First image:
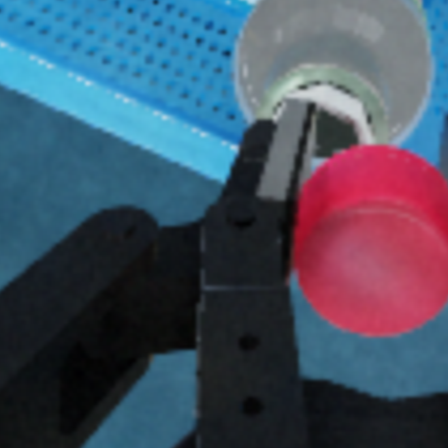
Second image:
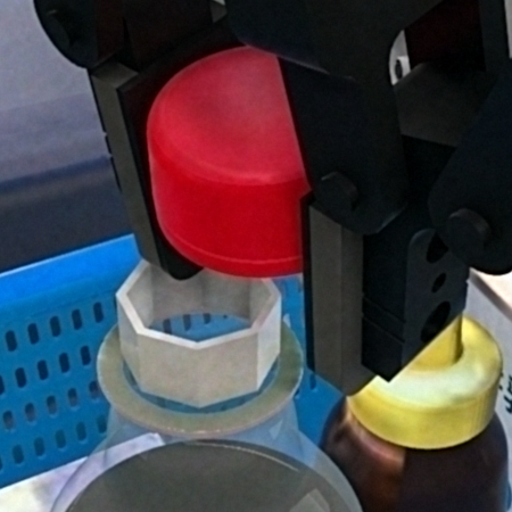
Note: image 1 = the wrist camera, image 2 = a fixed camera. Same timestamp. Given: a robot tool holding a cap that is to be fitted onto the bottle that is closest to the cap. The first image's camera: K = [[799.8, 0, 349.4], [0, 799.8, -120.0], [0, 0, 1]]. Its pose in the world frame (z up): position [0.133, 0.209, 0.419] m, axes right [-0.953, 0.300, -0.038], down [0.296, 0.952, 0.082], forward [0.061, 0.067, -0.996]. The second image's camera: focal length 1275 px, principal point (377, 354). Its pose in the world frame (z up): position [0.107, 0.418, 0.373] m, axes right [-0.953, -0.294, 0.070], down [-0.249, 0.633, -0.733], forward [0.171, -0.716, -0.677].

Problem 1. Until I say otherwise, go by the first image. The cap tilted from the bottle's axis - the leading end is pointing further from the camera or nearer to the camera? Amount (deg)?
nearer, 9°
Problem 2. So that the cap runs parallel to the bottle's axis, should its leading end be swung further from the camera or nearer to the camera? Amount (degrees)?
further, 9°
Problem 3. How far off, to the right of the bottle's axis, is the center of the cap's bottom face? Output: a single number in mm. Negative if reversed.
+13.6
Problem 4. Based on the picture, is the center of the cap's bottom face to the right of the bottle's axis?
yes
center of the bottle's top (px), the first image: (316, 155)
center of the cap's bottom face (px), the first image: (376, 214)
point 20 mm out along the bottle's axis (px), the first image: (308, 198)
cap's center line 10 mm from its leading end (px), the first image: (376, 249)
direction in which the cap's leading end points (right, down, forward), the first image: [0.03, -0.24, 0.97]
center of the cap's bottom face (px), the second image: (268, 198)
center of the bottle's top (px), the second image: (199, 294)
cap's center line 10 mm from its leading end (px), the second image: (262, 142)
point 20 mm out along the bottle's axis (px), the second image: (195, 188)
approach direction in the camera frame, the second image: [-0.07, 0.73, 0.68]
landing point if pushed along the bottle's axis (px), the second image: (266, 333)
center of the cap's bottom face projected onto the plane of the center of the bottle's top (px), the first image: (377, 159)
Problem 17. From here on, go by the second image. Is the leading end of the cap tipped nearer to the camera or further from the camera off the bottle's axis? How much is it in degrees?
further, 7°
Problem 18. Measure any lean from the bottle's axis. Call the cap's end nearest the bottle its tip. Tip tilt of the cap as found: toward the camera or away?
As found, the tip is tilted 7° away from the camera.
